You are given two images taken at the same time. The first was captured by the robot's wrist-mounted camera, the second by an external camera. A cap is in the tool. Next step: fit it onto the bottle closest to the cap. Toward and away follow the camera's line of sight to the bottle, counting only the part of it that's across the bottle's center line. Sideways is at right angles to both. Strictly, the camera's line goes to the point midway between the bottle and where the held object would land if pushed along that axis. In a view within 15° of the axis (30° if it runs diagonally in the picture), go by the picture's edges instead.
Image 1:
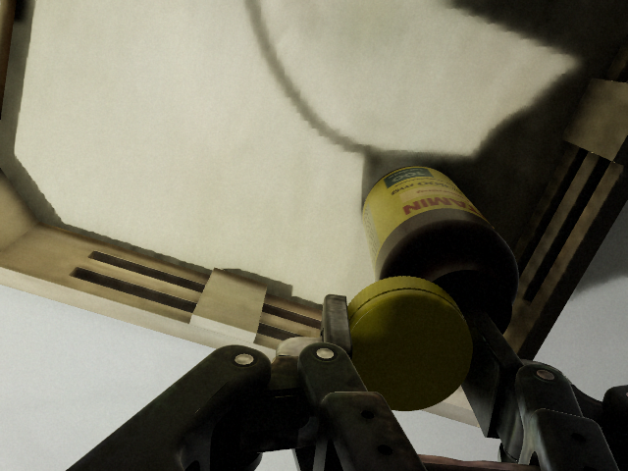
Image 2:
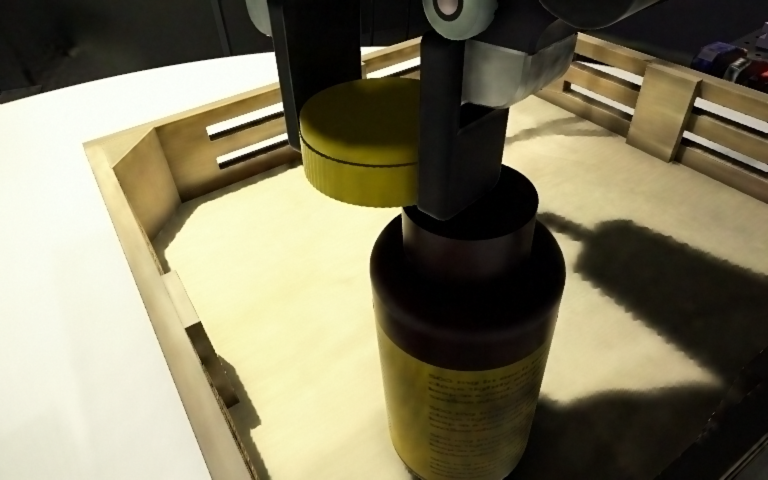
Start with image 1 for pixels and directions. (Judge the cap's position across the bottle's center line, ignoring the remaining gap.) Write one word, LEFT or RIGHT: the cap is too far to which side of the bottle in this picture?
LEFT
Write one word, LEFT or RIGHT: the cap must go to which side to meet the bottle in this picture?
RIGHT
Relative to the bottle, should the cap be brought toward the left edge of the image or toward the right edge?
It should be brought toward the right edge.
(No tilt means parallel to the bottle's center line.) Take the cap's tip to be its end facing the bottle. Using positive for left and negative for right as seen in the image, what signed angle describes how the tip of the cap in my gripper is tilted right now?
2°
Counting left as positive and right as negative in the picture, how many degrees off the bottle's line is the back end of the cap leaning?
-2°
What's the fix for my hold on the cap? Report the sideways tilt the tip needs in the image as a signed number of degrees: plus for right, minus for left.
2°
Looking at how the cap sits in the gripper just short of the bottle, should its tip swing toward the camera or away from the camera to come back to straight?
Its tip should swing 4° toward the camera.
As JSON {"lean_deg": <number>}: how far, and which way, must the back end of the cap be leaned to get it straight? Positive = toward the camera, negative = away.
{"lean_deg": -4}
